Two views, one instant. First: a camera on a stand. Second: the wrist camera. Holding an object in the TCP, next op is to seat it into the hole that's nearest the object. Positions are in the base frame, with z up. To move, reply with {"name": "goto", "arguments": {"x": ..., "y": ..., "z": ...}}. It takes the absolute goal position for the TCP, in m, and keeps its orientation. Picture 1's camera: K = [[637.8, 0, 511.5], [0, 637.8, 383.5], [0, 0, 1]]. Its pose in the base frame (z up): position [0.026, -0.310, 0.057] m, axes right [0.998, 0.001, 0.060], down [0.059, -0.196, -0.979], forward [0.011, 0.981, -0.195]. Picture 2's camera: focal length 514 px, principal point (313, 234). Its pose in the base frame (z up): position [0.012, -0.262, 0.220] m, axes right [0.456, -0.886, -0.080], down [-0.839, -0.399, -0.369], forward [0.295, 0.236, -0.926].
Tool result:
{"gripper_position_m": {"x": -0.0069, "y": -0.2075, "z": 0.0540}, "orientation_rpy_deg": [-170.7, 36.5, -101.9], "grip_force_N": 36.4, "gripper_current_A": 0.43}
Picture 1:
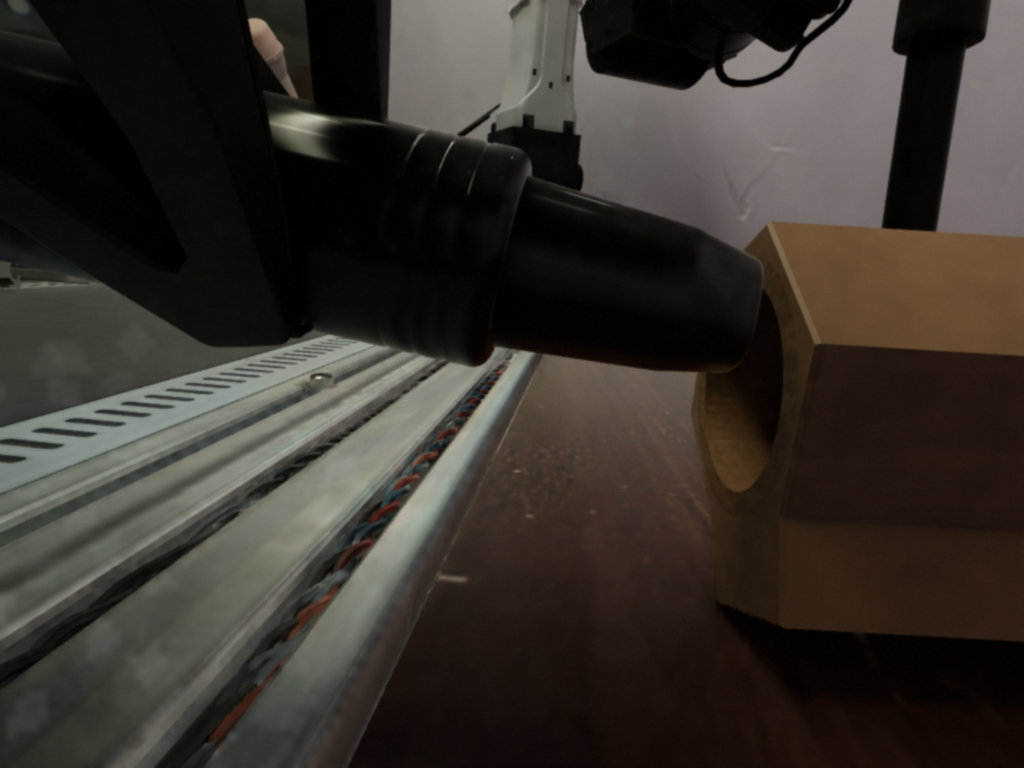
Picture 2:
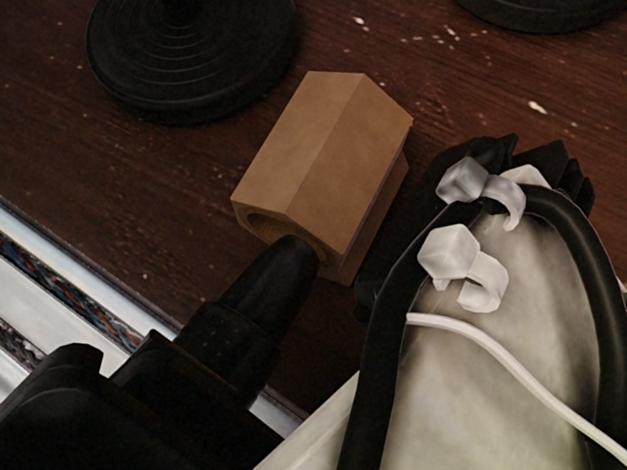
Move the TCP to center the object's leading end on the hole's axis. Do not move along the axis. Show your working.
Now at {"x": -0.0069, "y": -0.2075, "z": 0.0540}
Move by {"x": 0.0000, "y": 0.0110, "z": -0.0122}
x: -0.0069 + 0.0000 = -0.0069
y: -0.2075 + 0.0110 = -0.1965
z: 0.0540 - 0.0122 = 0.0418
Answer: {"name": "goto", "arguments": {"x": -0.0069, "y": -0.1965, "z": 0.0418}}
